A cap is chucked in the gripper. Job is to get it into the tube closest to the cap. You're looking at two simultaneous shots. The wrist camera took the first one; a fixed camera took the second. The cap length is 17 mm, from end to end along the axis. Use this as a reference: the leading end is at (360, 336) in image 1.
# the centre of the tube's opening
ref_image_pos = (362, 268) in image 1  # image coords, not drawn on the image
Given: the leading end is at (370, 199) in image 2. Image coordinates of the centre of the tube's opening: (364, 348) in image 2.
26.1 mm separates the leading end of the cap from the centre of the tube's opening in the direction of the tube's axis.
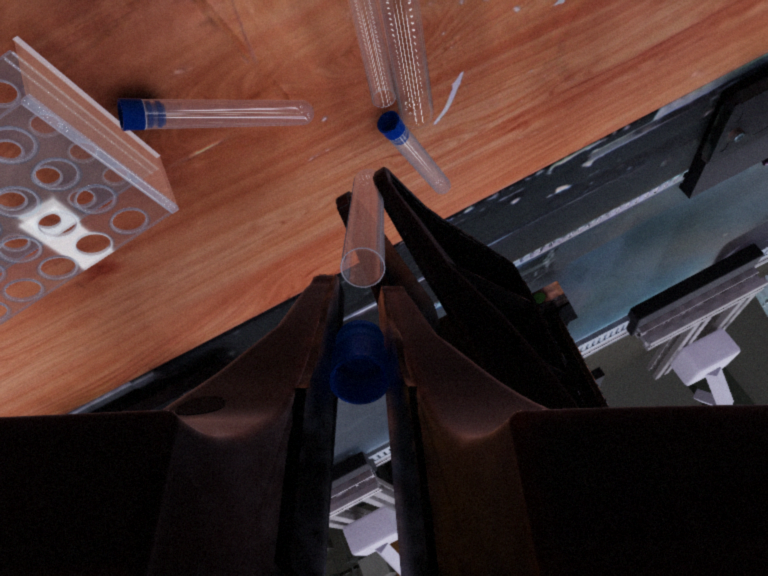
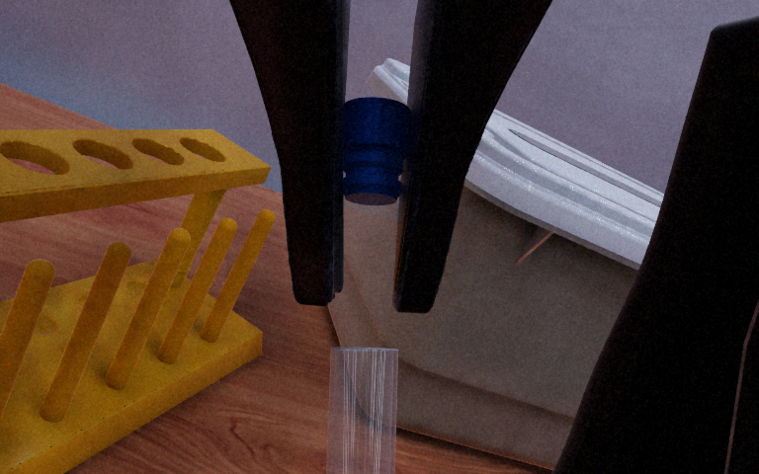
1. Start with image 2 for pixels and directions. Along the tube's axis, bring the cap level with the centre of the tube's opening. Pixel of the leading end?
(366, 347)
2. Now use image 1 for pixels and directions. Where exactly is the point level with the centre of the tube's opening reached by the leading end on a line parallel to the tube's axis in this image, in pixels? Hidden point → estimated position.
(363, 284)
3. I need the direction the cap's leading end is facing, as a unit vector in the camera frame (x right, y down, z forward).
[-0.03, -0.48, 0.88]
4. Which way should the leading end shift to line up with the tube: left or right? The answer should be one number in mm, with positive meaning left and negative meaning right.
+0.5
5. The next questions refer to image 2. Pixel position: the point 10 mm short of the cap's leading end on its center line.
(373, 145)
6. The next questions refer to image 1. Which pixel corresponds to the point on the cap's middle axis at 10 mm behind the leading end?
(359, 361)
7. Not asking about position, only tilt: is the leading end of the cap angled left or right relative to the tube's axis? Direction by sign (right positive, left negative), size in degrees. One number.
-2
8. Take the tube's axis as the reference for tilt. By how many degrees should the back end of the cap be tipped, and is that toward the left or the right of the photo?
2°, toward the left.
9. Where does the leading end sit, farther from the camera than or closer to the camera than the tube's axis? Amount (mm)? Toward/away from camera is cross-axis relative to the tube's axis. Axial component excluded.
4.8 mm farther
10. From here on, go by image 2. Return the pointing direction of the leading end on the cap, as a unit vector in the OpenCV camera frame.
[-0.05, 0.98, -0.19]
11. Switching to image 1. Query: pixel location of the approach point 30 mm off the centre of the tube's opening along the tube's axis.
(358, 327)
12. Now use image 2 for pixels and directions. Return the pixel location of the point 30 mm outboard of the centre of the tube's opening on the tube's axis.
(369, 185)
